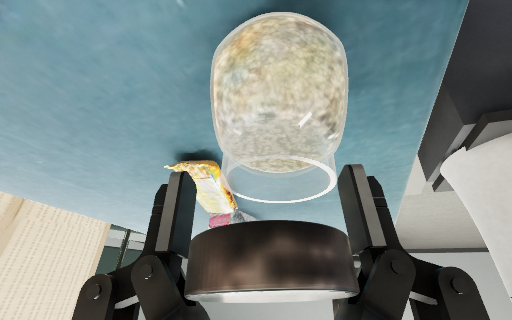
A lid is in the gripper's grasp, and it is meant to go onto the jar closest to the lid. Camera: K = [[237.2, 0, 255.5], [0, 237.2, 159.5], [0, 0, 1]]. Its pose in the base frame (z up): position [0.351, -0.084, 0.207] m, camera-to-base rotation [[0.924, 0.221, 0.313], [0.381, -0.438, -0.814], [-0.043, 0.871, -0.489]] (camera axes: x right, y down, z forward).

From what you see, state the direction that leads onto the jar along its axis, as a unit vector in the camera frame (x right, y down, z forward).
[0.04, -0.87, 0.49]

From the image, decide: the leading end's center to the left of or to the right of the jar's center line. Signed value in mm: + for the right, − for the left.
-3.9

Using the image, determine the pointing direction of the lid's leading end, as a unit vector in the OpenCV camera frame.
[-0.02, -0.83, 0.55]

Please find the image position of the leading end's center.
(268, 245)

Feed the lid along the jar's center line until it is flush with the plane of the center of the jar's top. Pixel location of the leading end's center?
(269, 176)

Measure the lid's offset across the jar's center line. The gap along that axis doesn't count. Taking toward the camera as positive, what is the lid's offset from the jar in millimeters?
9.3 mm

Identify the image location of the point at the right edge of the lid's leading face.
(345, 242)

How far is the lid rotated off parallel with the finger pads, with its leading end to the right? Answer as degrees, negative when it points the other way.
0

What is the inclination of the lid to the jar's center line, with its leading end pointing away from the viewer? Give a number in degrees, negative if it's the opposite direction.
4

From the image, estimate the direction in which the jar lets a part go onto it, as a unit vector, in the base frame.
[0.00, 0.00, -1.00]

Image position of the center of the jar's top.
(277, 183)

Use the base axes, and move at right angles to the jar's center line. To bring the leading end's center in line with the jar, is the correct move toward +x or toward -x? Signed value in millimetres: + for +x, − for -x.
7.6

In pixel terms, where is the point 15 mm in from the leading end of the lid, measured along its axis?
(270, 284)

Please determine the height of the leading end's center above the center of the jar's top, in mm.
32.8 mm

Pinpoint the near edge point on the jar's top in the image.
(278, 154)

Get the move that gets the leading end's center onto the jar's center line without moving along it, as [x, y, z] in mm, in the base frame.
[7.6, -6.6, 0.0]

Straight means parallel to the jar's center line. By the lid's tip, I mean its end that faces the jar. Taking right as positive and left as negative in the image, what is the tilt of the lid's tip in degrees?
-4°

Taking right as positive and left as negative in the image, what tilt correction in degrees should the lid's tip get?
4°

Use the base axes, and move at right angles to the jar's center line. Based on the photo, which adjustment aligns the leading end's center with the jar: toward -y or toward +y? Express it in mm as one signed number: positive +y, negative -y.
-6.6
